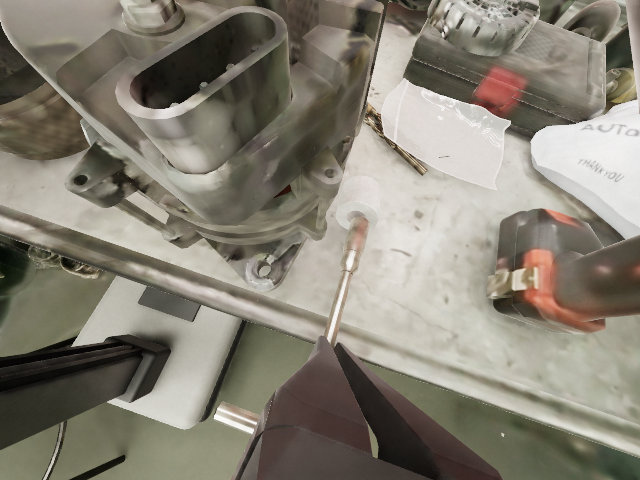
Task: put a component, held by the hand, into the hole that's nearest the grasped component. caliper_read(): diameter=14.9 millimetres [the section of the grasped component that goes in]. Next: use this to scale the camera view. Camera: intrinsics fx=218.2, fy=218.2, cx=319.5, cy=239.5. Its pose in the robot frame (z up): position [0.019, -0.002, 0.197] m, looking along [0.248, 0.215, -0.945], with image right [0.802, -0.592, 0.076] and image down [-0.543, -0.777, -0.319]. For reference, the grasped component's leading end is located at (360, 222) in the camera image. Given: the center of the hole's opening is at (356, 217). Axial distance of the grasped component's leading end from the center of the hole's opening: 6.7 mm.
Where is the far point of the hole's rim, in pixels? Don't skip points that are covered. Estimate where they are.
(355, 224)
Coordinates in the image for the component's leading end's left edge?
(351, 220)
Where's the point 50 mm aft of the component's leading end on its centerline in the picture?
(345, 279)
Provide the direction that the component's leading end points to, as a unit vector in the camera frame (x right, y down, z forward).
[0.30, -0.77, 0.56]
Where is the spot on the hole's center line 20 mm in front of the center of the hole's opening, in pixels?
(352, 237)
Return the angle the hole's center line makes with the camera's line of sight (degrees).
46.4 degrees
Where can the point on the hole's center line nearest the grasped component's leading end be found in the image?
(355, 224)
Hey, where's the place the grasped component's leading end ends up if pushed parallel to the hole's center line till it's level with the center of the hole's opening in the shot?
(361, 216)
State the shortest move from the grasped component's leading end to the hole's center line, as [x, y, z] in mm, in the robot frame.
[-2.9, 2.3, -3.0]
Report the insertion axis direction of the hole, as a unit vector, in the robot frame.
[0.76, 0.59, -0.29]
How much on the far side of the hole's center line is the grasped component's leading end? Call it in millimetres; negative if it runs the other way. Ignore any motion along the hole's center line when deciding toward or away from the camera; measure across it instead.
-2.5
